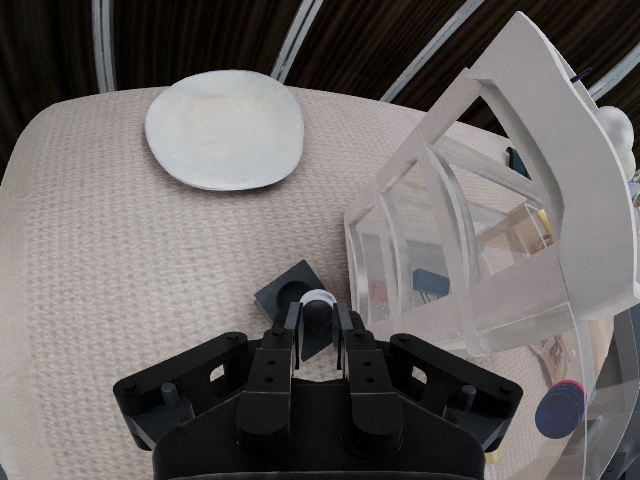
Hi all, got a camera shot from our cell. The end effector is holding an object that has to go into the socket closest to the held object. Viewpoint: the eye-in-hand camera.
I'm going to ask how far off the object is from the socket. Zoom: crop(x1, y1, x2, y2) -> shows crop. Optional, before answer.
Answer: crop(250, 240, 380, 370)
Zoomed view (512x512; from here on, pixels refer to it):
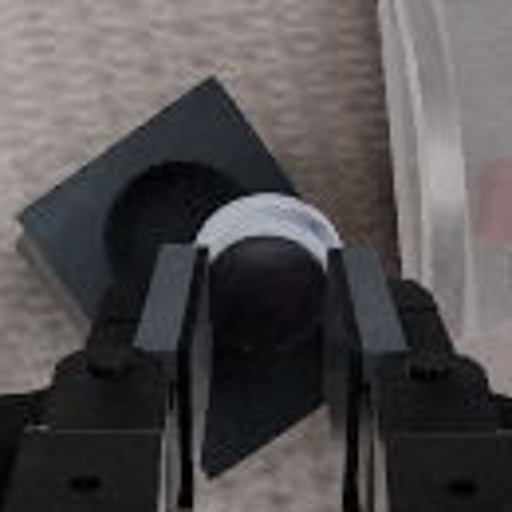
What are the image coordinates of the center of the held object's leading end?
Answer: [267, 260]
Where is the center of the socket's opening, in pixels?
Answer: [182, 240]
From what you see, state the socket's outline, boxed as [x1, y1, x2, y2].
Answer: [103, 161, 262, 318]
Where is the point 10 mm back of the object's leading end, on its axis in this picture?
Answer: [268, 292]
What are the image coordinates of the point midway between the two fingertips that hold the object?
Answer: [268, 328]
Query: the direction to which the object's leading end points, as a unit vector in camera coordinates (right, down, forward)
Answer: [-0.01, -0.23, 0.97]
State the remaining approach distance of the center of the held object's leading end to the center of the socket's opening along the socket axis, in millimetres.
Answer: Unclear from nearly end-on: roughly 0 to 16 mm. A side view would help.
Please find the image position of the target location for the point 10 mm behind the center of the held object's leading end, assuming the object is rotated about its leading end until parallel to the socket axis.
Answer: [268, 269]
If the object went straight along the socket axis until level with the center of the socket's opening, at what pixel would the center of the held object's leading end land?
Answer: [267, 253]
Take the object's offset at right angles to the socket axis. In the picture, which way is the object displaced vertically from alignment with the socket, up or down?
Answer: Down
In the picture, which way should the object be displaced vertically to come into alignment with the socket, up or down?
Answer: Up
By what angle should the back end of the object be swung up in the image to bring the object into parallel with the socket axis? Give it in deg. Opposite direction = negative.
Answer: 20
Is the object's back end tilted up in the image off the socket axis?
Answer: No
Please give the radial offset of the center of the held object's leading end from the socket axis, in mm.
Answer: 14
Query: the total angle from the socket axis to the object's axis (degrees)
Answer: 20
